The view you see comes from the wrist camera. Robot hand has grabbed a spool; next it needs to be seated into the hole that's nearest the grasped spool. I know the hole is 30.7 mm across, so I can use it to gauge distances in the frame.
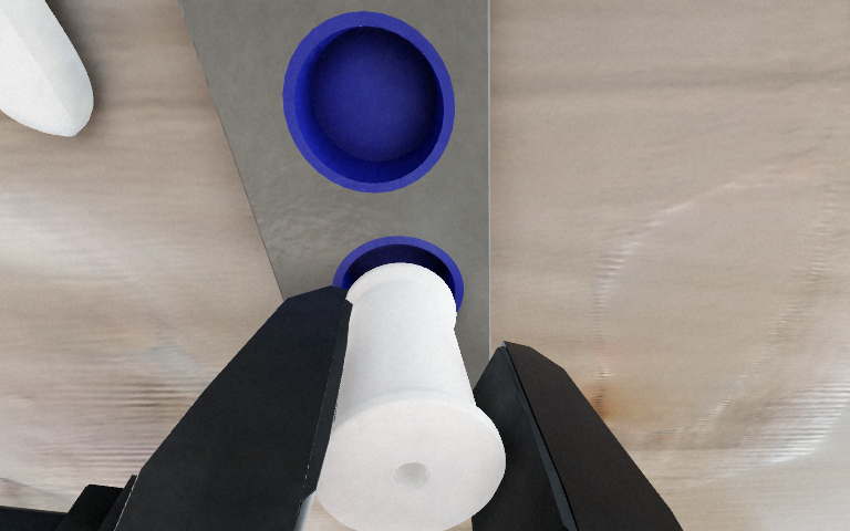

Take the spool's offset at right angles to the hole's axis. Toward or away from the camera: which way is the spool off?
Away from the camera
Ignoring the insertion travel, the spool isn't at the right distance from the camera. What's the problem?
It's too far from the camera.
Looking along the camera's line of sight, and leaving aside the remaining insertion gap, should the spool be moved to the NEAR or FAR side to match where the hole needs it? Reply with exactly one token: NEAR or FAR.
NEAR
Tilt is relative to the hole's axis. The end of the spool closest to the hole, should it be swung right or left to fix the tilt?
It should be swung right.
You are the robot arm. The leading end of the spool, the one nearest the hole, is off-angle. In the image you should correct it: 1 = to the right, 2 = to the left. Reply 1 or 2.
1
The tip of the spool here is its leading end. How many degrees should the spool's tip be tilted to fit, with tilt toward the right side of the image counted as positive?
2°
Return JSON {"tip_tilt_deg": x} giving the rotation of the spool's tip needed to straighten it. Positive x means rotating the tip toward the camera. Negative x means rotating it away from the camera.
{"tip_tilt_deg": 8}
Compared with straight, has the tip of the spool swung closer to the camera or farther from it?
farther
